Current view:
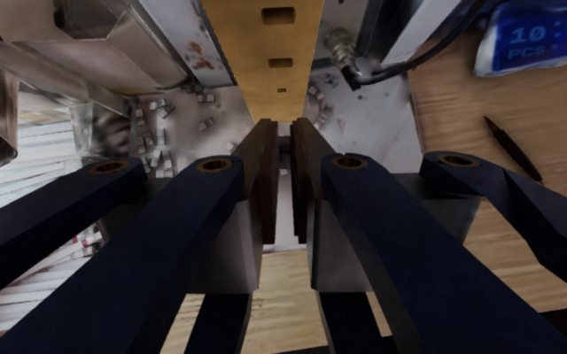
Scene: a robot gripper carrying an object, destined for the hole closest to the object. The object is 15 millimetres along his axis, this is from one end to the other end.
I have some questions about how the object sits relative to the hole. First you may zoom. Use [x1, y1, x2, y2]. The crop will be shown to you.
[170, 0, 370, 200]
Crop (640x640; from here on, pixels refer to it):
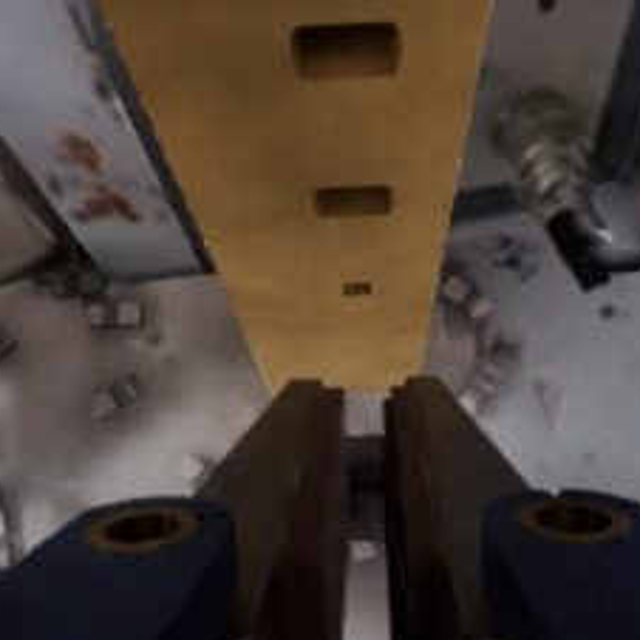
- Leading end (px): (363, 435)
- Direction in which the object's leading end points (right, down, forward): [-0.04, -1.00, 0.00]
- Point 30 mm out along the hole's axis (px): (361, 393)
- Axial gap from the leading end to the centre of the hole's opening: 37.2 mm
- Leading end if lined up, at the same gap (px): (363, 441)
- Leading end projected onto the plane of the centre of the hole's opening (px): (352, 189)

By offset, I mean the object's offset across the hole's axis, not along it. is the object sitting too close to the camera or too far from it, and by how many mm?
too close to the camera, 3.2 mm

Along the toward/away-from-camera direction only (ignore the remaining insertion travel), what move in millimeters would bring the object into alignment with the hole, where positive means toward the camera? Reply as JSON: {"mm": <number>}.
{"mm": -3.2}

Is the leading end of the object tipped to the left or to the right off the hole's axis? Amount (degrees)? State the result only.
0 deg

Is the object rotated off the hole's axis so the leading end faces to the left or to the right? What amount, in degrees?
0 deg
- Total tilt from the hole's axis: 4 deg
